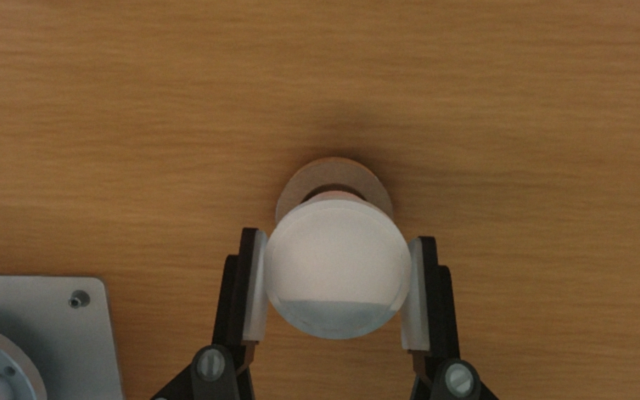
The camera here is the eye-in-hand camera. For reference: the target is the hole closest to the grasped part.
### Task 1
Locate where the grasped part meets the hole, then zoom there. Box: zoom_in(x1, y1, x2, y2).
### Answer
zoom_in(230, 130, 400, 300)
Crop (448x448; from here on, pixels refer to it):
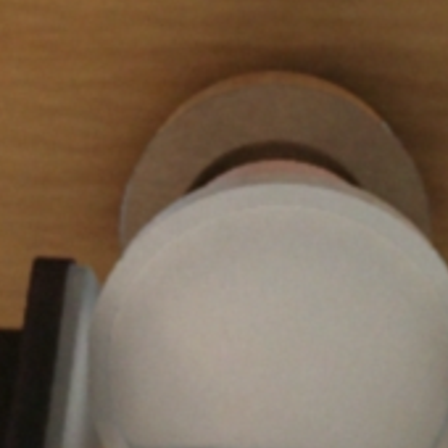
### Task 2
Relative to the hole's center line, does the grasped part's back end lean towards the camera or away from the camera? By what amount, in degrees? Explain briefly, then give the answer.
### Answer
If it were straight, the grasped part would be seen about 19° from end-on
It's seen about 18° from end-on
Its back end leans 19 - 18 = 1° towards the camera, so its leading end points away from the camera
Answer: 1 degree towards
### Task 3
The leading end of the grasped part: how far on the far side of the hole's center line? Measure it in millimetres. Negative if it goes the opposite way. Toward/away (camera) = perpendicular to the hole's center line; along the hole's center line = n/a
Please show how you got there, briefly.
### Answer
Leading end at (278, 269), hole at (274, 239)
Gap along the axis ≈ 34.5 mm
Pushed straight in, it lands at (275, 221)
Its miss has a component of 17.5 px towards the camera
Scale that way ≈ 4.01 px/mm
Offset = 17.5 / 4.01 = 4.4 mm
Answer: -4.4
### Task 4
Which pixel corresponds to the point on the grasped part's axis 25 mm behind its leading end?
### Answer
(278, 313)
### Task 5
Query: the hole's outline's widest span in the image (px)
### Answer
201
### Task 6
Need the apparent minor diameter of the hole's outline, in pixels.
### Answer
191
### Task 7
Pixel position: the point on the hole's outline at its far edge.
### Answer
(279, 332)
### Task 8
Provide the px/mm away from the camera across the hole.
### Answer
4.0
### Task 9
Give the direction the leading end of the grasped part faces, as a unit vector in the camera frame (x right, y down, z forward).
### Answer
[0.04, -0.21, 0.98]
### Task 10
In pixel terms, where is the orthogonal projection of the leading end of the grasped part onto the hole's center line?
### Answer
(277, 289)
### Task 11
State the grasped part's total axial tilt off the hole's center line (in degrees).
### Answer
2
